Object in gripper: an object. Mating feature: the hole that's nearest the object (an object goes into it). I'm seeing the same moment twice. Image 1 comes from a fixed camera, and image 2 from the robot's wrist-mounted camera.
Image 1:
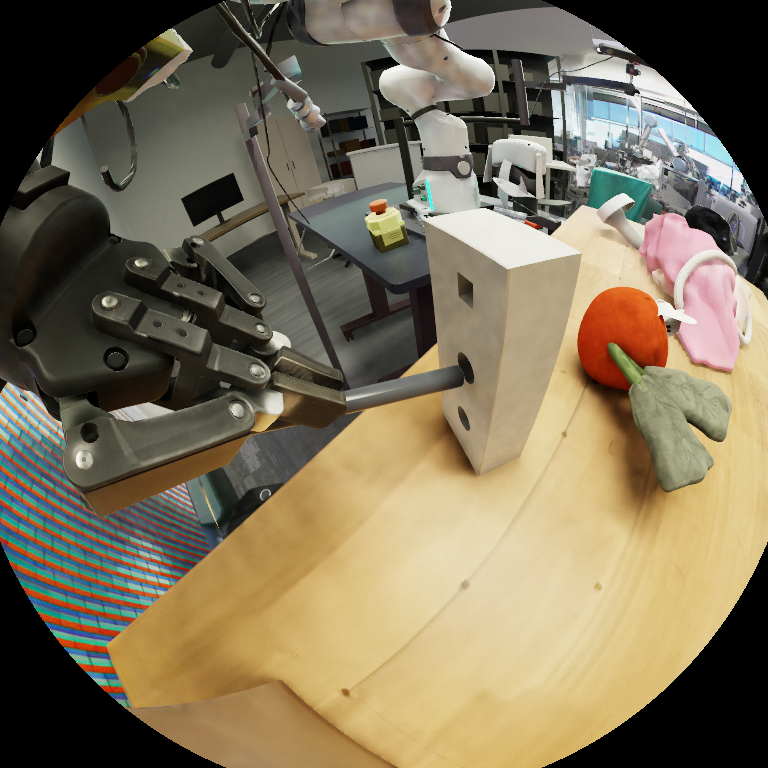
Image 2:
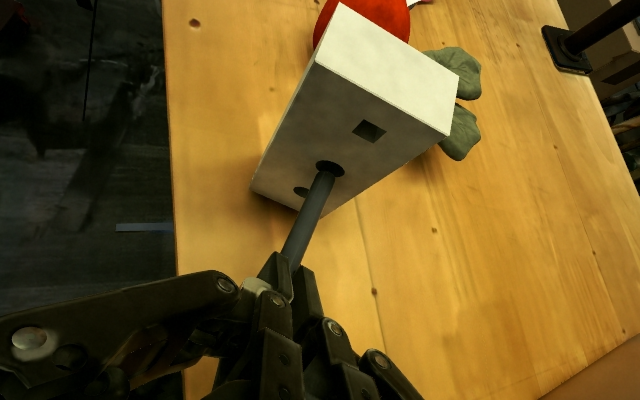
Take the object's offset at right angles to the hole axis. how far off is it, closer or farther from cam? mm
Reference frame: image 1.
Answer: farther, 2.3 mm

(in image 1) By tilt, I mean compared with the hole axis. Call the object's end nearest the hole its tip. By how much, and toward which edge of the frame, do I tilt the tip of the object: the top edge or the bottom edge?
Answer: 7° toward the top edge

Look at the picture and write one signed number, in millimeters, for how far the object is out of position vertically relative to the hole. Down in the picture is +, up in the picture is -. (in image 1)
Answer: +2.5 mm

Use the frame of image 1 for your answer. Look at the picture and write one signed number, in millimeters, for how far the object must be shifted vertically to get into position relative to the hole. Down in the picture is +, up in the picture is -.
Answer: -2.5 mm
